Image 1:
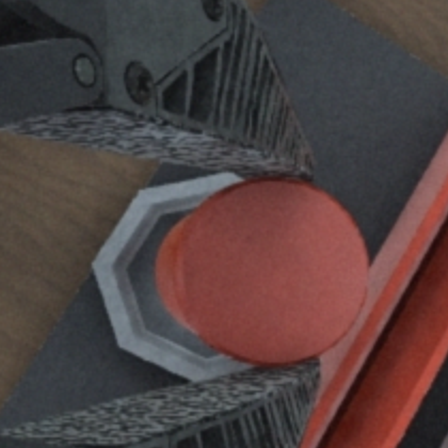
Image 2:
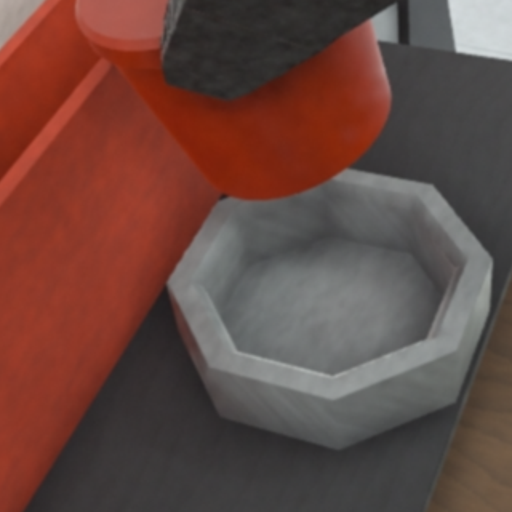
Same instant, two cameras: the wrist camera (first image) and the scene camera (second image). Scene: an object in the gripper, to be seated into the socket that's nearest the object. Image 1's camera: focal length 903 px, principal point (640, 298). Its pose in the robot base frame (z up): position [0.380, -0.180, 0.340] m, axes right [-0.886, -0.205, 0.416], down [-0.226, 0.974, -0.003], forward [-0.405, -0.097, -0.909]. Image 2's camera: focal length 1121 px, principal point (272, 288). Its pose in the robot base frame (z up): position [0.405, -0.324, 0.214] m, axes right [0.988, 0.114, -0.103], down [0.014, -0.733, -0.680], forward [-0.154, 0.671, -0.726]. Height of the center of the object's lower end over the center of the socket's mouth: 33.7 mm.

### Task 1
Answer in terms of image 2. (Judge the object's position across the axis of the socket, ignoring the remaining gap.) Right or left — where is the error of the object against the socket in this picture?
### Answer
Left
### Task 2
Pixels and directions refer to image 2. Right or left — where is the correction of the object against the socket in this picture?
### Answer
Right
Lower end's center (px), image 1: (229, 272)
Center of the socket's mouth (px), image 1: (216, 277)
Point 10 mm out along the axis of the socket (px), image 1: (216, 276)
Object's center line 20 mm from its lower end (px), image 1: (258, 272)
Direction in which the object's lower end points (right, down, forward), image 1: [-0.66, -0.02, 0.75]
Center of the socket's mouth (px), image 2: (327, 270)
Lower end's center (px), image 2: (294, 126)
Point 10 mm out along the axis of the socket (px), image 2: (323, 230)
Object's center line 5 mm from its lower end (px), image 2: (281, 102)
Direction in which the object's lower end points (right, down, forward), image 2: [0.38, 0.62, 0.68]
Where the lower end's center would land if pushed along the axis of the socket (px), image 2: (310, 274)
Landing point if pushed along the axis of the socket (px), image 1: (229, 276)
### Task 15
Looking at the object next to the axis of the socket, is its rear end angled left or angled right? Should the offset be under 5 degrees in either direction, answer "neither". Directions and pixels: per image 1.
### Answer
Right
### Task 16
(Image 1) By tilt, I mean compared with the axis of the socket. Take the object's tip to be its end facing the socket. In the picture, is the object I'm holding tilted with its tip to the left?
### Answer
Yes
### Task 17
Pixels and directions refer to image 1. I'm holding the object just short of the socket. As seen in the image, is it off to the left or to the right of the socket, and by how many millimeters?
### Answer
To the right, 3 mm
